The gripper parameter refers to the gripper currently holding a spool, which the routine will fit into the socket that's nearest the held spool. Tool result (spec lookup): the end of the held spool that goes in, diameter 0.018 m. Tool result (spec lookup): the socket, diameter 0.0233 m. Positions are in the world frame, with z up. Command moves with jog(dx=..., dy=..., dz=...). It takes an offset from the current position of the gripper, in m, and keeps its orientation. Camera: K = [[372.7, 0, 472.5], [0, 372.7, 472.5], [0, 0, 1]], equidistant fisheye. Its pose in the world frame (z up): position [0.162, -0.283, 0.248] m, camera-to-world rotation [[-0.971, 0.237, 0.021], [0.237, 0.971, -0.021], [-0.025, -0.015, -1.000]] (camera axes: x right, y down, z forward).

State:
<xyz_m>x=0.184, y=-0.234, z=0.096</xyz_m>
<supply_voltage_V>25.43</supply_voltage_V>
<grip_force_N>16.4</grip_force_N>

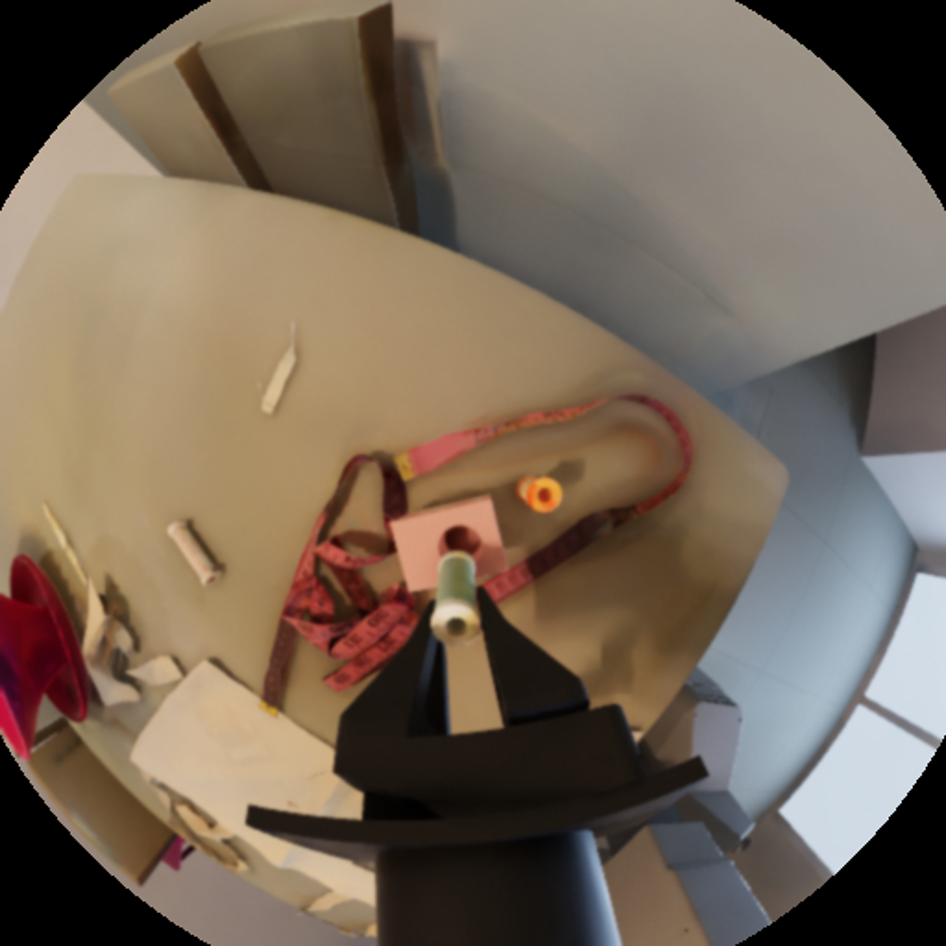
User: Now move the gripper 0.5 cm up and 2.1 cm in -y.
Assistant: jog(dx=0.000, dy=-0.021, dz=0.005)
